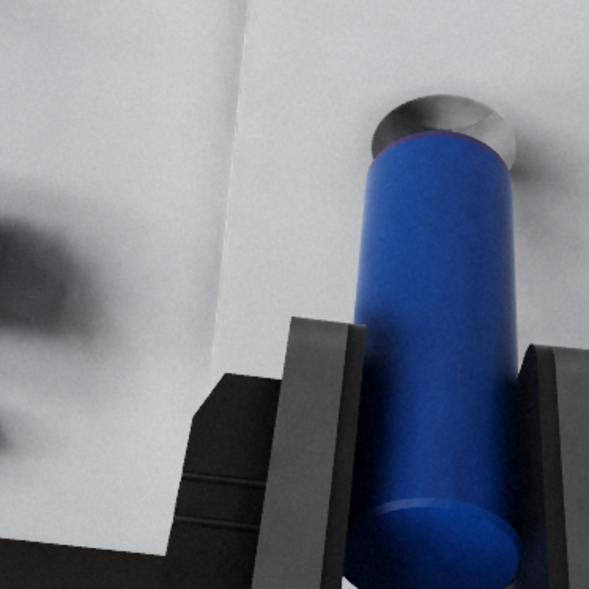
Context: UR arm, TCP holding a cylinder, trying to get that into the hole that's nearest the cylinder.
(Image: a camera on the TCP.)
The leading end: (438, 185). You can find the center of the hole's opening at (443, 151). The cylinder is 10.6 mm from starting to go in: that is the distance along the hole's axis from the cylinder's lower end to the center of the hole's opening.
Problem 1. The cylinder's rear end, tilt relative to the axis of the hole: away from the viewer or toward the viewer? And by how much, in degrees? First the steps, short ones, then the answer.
Leading end at (438, 185)
30 mm back along its center line: (433, 391)
If it were straight, that would be at (434, 401)
The difference has a component of 10.0 px toward the viewer
At about 6.48 px/mm, that's 10.0 / 6.48 = 1.5 mm
Its rear end leans asin(1.5 / 30) = 3° that way, so its leading end points away from the viewer
Final answer: 3° toward

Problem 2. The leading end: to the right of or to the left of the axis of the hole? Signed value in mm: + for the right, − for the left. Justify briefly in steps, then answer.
Leading end at (438, 185), hole at (443, 151)
Gap along the axis ≈ 10.6 mm
Pushed straight in, it lands at (440, 122)
Its miss has a component of 3.9 px to the left
Scale that way ≈ 8.53 px/mm
Offset = 3.9 / 8.53 = 0.5 mm
Final answer: -0.5

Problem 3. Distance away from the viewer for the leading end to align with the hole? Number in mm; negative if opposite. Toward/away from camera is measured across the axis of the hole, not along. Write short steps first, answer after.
Leading end at (438, 185), hole at (443, 151)
Gap along the axis ≈ 10.6 mm
Pushed straight in, it lands at (440, 122)
Its miss has a component of 28.5 px toward the viewer
Scale that way ≈ 6.42 px/mm
Offset = 28.5 / 6.42 = 4.4 mm
Final answer: 4.4

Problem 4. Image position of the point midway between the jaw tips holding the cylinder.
(432, 454)

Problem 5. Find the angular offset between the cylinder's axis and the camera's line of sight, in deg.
41

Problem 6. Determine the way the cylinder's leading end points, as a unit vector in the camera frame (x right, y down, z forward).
[0.02, -0.68, 0.73]

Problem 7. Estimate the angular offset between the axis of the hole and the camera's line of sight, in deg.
42

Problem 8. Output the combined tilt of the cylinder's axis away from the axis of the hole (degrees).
3
